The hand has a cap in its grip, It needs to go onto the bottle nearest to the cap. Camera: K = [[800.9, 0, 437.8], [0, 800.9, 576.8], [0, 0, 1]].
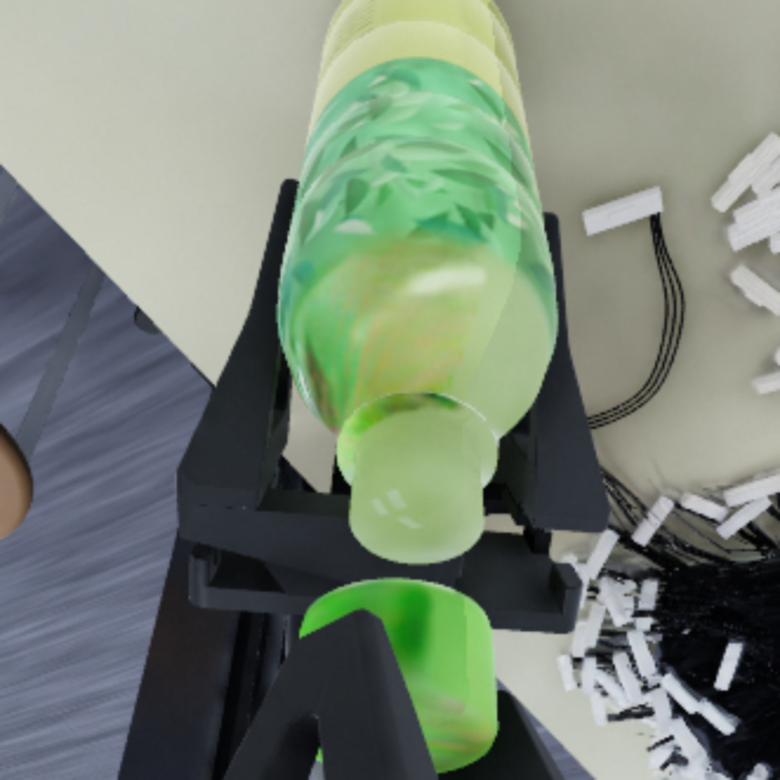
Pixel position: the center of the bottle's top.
(417, 523)
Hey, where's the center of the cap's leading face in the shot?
(396, 631)
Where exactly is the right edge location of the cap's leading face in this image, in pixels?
(491, 632)
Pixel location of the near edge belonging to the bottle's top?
(418, 476)
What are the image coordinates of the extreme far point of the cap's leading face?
(396, 676)
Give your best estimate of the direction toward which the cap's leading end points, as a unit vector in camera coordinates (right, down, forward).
[-0.01, -0.82, 0.57]
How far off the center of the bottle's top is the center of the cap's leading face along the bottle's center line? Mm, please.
24.9 mm
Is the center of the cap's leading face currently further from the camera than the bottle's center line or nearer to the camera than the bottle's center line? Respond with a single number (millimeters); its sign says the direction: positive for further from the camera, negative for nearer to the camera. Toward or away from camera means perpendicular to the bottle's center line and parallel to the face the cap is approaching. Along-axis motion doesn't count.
-3.1
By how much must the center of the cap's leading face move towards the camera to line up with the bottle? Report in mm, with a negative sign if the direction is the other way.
-3.1
